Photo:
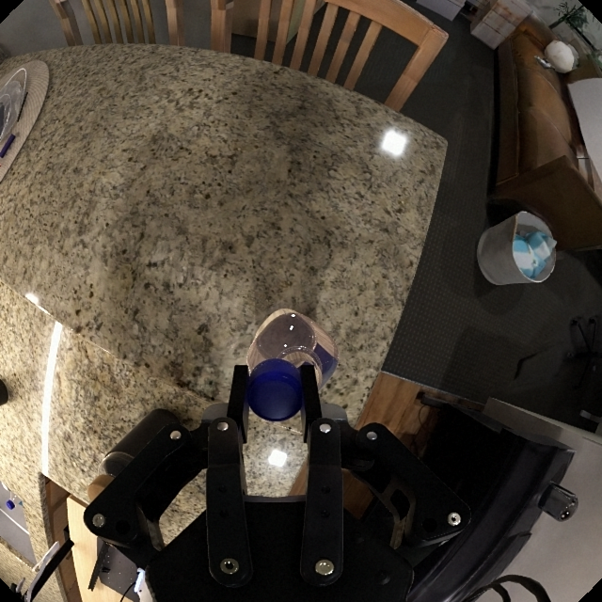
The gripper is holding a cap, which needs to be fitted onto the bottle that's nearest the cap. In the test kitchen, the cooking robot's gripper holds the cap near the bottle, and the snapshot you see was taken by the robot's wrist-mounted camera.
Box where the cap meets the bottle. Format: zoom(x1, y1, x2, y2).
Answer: zoom(200, 300, 350, 450)
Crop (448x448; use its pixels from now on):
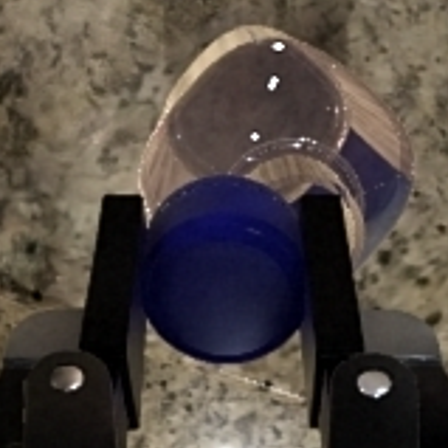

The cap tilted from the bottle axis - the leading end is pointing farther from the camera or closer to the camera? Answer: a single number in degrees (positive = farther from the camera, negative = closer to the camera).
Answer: -7

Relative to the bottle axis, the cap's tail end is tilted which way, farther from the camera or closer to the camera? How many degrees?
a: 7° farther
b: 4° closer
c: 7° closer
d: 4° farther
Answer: a

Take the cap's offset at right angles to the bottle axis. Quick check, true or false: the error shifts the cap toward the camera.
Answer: True

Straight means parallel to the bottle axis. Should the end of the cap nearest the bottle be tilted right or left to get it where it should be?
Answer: left

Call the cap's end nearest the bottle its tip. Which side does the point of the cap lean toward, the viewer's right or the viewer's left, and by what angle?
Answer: The viewer's right, 3°

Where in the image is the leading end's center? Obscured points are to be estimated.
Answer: [225, 249]

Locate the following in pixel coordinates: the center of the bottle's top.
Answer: [301, 236]

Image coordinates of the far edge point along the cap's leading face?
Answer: [242, 317]

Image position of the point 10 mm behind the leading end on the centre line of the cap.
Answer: [225, 273]

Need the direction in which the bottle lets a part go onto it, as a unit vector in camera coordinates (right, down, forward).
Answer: [-0.10, 0.00, 0.99]

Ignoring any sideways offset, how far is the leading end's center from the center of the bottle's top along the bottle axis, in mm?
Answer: 8.1 mm

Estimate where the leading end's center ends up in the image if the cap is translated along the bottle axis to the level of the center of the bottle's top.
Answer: [224, 237]

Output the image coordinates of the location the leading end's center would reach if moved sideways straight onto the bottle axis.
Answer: [305, 248]
